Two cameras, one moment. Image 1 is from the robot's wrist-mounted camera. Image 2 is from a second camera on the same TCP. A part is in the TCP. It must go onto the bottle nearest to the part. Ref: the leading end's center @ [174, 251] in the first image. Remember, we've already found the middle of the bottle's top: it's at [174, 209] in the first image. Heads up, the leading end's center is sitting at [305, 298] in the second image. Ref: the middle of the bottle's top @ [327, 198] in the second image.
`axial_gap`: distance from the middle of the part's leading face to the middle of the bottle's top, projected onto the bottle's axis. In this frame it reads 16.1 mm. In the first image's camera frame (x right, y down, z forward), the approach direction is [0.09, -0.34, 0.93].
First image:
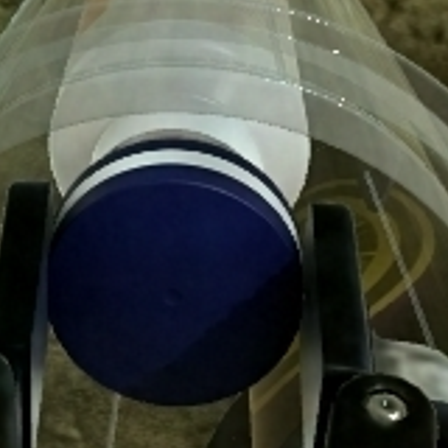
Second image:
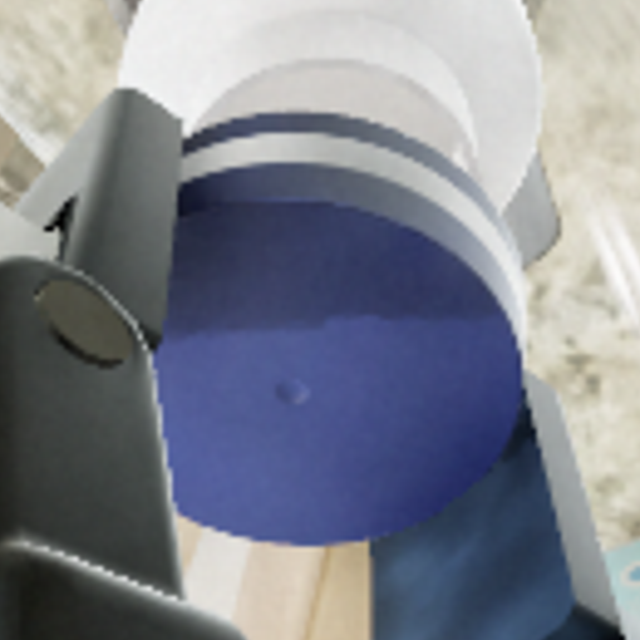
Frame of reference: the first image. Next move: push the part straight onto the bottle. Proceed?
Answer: No. Tilt the part's back end 3° farther from the camera, pivoting on its leading end. Shift the part 2.2 mm farther from the camera. Then push it straight on.
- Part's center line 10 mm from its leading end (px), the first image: [173, 285]
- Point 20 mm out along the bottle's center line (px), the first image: [170, 277]
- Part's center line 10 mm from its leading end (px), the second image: [295, 367]
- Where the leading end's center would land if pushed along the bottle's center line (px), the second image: [310, 210]
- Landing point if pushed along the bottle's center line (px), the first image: [177, 198]
